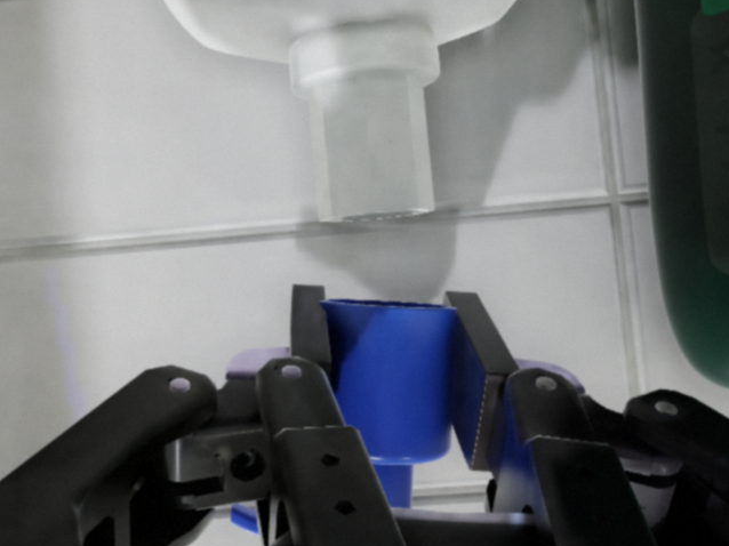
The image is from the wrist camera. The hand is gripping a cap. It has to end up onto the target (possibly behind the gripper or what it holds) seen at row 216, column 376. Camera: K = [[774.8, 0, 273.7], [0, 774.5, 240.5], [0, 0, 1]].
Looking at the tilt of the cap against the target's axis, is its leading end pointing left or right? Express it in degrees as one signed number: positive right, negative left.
7
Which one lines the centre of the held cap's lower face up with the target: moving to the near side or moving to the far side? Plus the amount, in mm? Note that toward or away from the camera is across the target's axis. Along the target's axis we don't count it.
Unclear from this view: probably between 9 mm to the near side and 8 mm to the far side. A closer look or another angle would help.
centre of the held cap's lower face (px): (386, 303)
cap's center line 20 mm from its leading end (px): (382, 396)
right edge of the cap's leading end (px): (459, 307)
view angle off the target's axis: 86°
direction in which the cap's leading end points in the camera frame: [0.05, -1.00, 0.03]
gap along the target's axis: 19 mm
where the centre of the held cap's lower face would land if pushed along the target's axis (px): (378, 215)
